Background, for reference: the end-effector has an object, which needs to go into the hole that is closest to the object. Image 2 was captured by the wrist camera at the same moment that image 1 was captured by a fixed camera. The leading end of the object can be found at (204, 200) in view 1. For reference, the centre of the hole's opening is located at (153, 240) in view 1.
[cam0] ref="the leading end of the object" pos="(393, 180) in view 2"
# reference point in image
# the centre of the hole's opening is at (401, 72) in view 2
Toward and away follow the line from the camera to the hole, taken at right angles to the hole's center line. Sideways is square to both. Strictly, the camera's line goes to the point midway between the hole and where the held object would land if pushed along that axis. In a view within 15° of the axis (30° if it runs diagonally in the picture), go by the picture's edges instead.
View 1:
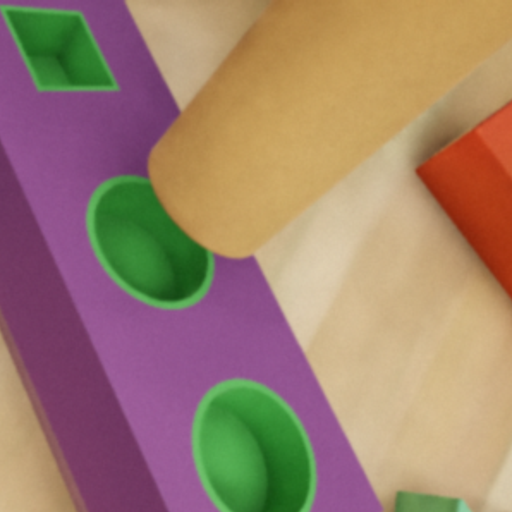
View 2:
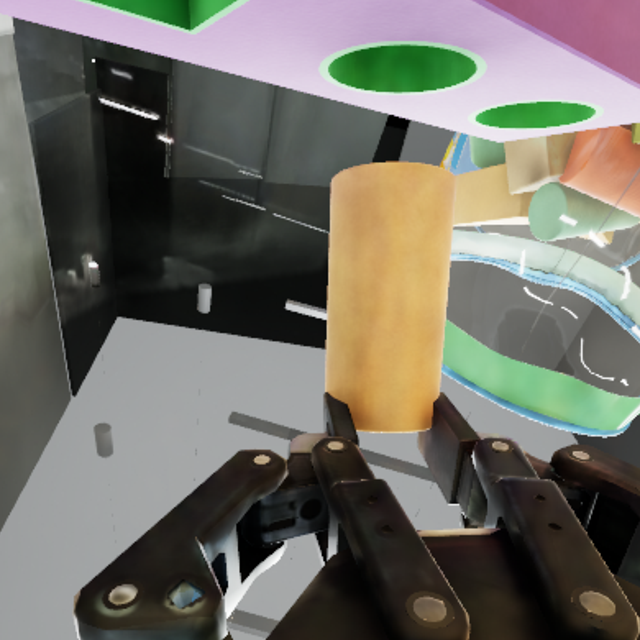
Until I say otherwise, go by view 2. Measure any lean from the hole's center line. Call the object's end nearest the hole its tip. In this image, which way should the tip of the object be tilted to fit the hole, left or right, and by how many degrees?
Right, 1.6 degrees
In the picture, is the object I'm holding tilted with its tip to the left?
Yes
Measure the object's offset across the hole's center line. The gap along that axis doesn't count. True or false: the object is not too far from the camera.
False
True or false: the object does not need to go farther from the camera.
True
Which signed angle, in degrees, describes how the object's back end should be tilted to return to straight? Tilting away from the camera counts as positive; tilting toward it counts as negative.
+8.2°
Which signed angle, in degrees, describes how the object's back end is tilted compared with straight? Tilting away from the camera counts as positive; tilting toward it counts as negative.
-8.2°
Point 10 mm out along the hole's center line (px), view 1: (172, 222)
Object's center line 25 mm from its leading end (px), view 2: (388, 266)
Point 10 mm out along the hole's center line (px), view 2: (397, 114)
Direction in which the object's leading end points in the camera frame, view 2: [0.02, -0.97, -0.23]
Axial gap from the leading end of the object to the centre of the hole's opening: 26.4 mm
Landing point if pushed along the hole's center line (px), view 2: (401, 76)
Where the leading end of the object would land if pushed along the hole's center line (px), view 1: (150, 250)
